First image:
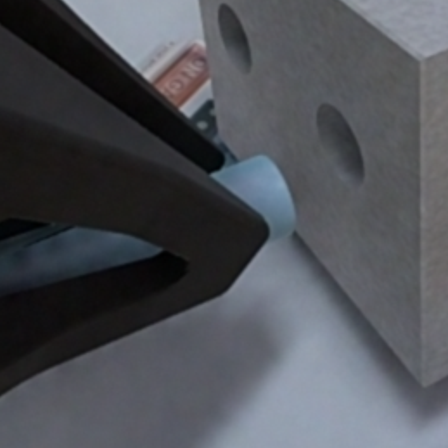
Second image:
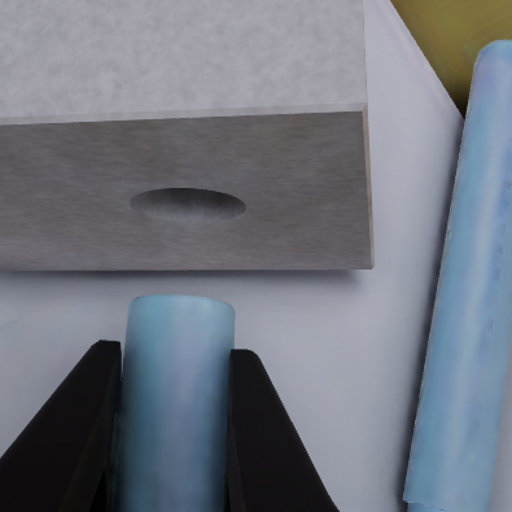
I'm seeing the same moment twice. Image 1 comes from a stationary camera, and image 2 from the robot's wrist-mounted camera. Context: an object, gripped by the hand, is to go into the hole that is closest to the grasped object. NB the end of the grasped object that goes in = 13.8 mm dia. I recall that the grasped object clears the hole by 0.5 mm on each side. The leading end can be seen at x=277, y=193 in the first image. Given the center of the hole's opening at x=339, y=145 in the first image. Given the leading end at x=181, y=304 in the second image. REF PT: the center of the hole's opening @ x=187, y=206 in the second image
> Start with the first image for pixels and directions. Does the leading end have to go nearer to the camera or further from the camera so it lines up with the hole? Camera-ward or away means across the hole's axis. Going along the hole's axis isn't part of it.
Nearer
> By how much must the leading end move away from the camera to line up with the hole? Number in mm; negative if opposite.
-5.1
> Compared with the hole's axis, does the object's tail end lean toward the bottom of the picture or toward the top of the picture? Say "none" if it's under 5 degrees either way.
none
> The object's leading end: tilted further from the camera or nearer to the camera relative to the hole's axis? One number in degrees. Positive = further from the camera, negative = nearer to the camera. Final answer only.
-1
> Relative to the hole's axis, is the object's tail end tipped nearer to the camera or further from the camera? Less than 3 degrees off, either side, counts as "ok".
ok
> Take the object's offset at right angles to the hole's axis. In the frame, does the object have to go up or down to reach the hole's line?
It has to go up in the frame.
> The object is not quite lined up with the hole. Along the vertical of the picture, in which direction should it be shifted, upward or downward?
Upward
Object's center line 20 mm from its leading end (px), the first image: x=163, y=240
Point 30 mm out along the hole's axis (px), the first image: x=170, y=216
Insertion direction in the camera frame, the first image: [0.88, -0.31, 0.36]
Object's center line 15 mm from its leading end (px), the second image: x=174, y=428
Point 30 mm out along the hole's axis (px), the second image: x=177, y=459
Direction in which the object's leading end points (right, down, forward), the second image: [0.06, -0.92, 0.39]
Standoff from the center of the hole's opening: 11.3 mm
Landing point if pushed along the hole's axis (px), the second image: x=185, y=219
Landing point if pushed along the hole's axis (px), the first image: x=336, y=168
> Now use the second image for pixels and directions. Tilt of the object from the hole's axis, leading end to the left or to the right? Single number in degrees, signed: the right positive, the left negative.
1
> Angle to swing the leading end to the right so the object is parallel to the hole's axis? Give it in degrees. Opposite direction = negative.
-1
